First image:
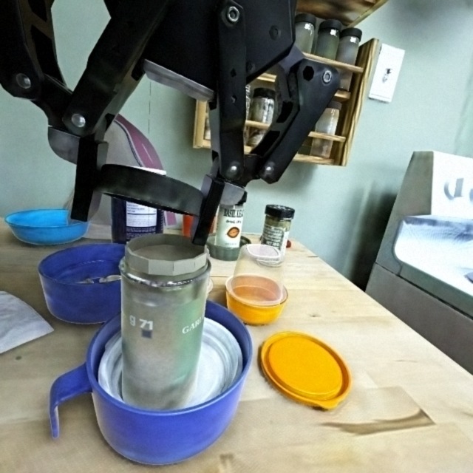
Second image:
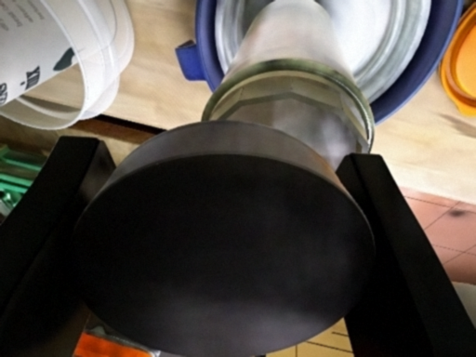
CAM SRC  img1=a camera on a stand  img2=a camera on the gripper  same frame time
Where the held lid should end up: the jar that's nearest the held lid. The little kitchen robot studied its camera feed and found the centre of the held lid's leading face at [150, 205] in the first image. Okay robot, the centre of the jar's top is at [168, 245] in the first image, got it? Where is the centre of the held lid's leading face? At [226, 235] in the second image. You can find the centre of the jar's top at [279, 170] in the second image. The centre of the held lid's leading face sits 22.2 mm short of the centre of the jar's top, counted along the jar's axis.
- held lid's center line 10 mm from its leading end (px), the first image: [155, 186]
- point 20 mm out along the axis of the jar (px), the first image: [170, 210]
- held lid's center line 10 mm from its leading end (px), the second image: [225, 276]
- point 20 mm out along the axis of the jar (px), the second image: [274, 233]
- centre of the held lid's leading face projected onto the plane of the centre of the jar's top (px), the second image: [242, 166]
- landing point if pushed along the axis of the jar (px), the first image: [149, 245]

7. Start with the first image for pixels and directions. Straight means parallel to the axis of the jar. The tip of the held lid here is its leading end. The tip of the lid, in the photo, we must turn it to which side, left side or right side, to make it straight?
right

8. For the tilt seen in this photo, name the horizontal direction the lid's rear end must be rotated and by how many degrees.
Left, 10°

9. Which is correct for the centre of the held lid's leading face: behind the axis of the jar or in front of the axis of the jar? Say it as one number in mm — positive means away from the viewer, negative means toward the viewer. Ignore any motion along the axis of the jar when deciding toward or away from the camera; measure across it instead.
-0.9

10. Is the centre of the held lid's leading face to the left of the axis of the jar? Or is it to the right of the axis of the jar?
left

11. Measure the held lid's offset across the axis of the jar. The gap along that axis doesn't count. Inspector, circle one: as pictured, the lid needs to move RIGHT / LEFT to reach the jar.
Right

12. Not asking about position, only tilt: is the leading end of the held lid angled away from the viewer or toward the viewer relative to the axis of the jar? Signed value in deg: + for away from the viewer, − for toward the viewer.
-15

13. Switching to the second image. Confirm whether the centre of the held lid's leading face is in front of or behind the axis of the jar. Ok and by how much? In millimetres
0.5 mm behind

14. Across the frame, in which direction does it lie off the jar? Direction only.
left
